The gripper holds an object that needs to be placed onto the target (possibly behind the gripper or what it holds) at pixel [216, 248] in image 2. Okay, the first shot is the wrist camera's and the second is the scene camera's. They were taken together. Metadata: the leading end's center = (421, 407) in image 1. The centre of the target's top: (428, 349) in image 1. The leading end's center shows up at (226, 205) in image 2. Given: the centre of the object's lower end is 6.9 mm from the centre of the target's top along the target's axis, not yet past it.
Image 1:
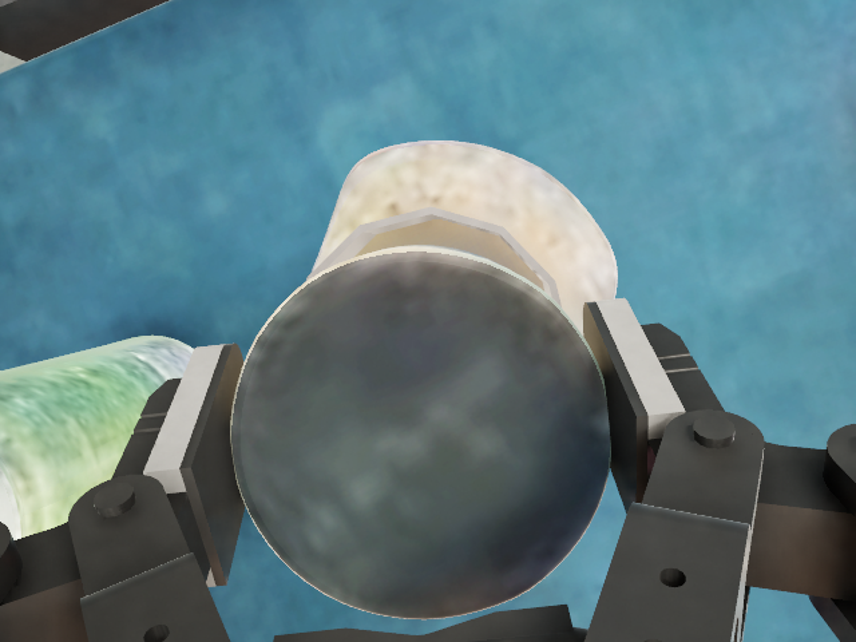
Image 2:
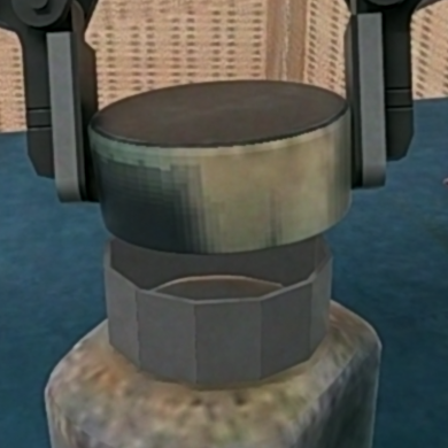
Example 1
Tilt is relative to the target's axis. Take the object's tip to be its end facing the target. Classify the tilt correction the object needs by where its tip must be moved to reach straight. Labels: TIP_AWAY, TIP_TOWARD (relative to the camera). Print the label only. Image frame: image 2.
TIP_AWAY

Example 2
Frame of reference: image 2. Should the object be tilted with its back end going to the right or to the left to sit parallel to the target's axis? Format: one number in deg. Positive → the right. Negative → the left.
4

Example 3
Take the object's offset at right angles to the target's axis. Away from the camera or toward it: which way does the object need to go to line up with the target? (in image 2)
toward
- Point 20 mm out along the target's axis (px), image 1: (420, 362)
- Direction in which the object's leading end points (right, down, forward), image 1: [0.00, -0.11, 0.99]
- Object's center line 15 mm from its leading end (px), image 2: (221, 146)
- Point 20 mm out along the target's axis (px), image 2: (215, 169)
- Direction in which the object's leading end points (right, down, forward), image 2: [0.07, 0.91, 0.42]
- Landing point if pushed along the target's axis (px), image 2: (226, 231)
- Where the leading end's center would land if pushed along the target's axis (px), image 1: (424, 401)
